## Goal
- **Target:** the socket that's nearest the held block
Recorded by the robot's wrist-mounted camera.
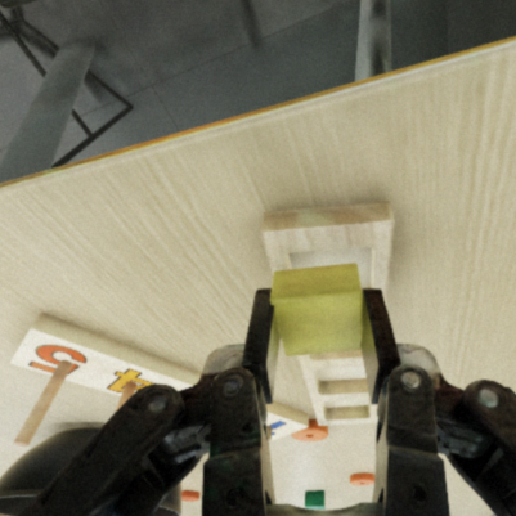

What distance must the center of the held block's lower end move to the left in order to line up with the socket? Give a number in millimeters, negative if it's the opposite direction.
-5.7

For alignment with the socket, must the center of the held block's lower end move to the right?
yes

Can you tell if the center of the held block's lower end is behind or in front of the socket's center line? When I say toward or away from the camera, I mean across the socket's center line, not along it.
in front

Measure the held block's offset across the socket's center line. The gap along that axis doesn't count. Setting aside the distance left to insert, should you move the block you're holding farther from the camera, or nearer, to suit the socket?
Farther

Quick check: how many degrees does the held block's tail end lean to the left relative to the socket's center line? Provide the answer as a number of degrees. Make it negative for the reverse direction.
-0.3

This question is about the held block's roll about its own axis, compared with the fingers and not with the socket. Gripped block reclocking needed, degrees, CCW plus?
-6.6°

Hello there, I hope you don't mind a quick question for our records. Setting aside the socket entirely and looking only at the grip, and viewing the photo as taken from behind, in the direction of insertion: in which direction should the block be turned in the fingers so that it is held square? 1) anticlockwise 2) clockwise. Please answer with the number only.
2

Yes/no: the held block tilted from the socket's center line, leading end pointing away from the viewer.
yes

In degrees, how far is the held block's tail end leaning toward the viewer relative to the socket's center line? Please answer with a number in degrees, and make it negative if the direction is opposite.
6.6

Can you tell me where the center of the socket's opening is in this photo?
(332, 281)

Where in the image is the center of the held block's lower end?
(319, 296)

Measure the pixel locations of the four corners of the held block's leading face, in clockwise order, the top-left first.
(273, 269), (357, 261), (359, 319), (287, 326)

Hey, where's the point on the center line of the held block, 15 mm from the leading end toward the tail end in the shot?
(320, 323)

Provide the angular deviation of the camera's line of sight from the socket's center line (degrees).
45.5 degrees

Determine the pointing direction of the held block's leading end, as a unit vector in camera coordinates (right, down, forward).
[-0.02, -0.71, 0.71]

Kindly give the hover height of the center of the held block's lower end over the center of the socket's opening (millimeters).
21.8 mm

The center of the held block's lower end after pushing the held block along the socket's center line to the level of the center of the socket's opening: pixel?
(318, 259)

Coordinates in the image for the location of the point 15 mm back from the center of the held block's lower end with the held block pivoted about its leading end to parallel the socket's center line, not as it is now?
(320, 326)

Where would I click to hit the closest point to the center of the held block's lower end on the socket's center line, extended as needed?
(334, 317)
